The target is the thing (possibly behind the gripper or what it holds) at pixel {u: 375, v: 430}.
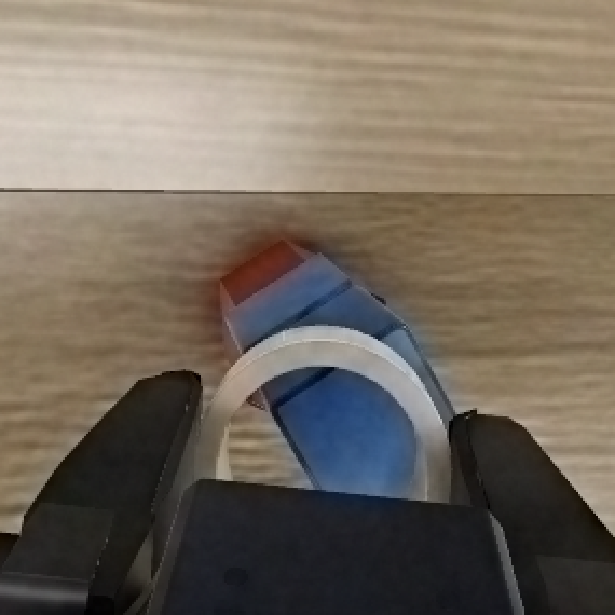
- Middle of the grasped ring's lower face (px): [321, 446]
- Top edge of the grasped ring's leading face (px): [321, 324]
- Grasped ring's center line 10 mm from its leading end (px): [321, 464]
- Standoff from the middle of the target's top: 6.3 mm
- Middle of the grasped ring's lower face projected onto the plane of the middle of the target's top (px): [313, 431]
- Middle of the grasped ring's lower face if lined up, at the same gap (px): [386, 444]
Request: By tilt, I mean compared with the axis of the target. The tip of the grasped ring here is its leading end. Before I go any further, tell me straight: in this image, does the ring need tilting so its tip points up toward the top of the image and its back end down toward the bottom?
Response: Yes
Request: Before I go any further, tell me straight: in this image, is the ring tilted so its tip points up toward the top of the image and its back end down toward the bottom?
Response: No
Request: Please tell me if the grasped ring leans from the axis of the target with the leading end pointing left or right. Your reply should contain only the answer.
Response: Right
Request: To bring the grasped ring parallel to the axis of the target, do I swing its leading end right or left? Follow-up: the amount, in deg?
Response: 14° left
